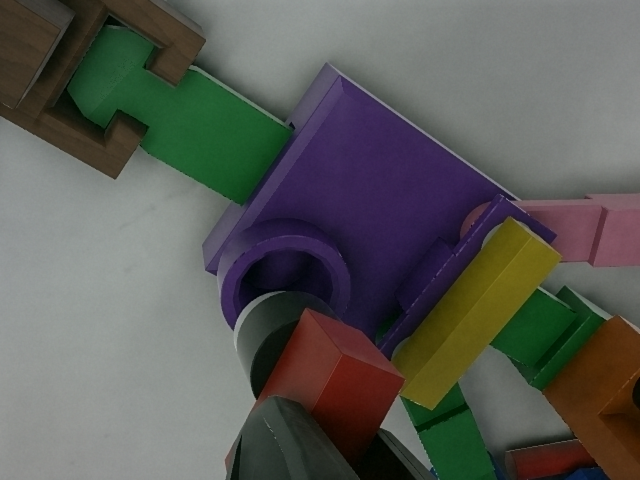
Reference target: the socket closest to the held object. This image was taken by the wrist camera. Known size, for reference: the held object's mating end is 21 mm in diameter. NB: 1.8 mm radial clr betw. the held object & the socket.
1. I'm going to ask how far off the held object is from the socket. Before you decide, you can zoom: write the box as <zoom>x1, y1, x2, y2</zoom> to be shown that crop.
<zoom>20, 100, 400, 480</zoom>
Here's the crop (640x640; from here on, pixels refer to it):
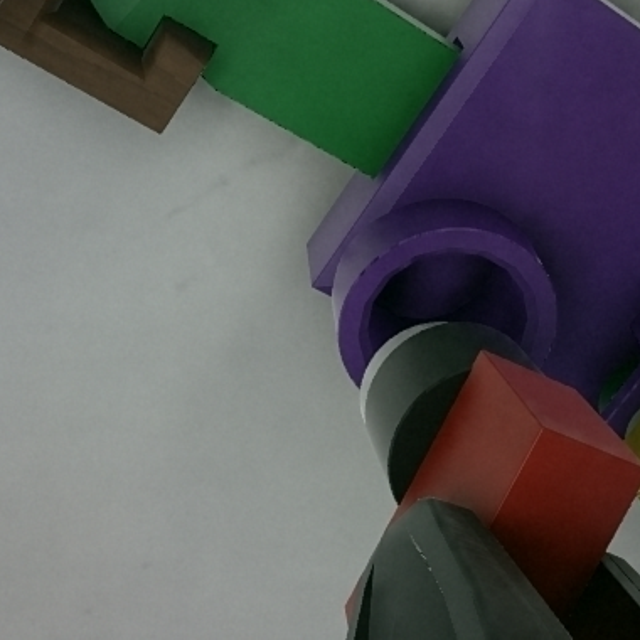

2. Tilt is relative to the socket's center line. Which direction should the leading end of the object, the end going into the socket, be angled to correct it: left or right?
right

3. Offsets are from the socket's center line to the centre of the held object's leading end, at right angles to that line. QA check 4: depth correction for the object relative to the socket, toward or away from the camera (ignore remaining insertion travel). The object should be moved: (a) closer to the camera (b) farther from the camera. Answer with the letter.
a

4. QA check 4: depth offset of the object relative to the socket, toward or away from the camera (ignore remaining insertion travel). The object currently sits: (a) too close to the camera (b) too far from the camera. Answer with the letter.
b

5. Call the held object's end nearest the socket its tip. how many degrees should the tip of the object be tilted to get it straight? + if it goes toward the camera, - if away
+9°

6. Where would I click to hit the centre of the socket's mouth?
x=450, y=329

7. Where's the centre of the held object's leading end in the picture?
x=430, y=387

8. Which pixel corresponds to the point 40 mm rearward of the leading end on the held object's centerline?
x=514, y=524

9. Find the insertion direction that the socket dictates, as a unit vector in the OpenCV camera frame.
[-0.21, -0.43, 0.88]

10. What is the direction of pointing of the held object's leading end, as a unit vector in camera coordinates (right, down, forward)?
[-0.29, -0.25, 0.92]

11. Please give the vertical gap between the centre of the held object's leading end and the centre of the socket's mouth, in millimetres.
12.1 mm

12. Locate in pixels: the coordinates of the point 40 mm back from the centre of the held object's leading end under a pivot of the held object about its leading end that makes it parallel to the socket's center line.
x=483, y=583

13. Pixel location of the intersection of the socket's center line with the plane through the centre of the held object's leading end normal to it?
x=464, y=372

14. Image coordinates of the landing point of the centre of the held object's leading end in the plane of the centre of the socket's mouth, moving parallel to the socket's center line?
x=418, y=343

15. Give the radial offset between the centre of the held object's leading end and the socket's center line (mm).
5.3 mm
